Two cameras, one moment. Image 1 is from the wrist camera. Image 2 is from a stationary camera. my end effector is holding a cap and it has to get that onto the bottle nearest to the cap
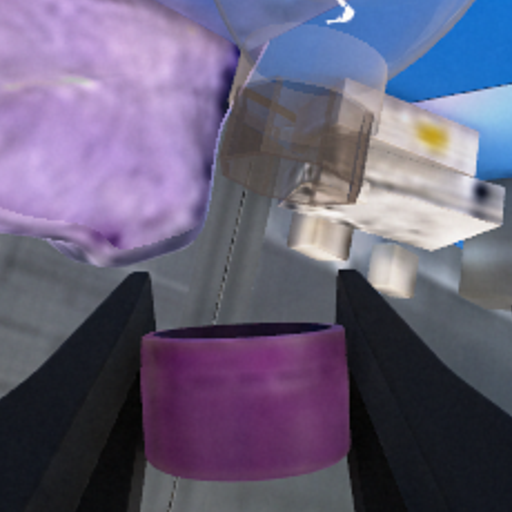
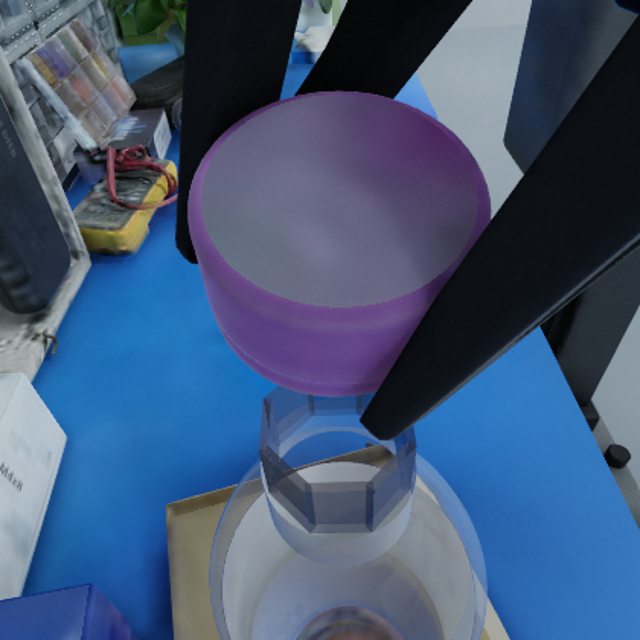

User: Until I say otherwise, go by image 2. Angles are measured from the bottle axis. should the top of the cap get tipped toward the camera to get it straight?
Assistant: no

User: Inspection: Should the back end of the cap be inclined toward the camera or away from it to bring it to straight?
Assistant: The back end should be inclined 19° away from the camera.
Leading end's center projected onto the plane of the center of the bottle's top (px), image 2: (337, 402)
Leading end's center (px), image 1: (242, 329)
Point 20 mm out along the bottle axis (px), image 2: (331, 328)
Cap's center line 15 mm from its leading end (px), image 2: (336, 201)
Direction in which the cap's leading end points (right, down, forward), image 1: [-0.04, -0.97, 0.24]
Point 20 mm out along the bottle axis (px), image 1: (263, 302)
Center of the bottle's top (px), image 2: (335, 420)
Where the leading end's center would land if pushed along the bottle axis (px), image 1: (277, 173)
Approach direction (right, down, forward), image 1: [0.23, -0.89, 0.41]
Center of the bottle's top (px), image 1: (288, 181)
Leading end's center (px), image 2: (332, 281)
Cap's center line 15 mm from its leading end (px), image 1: (247, 440)

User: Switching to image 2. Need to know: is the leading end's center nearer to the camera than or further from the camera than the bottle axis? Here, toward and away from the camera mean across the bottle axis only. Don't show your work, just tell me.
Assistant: Further

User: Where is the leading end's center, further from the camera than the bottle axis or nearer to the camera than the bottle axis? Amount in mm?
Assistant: Further, 3.3 mm
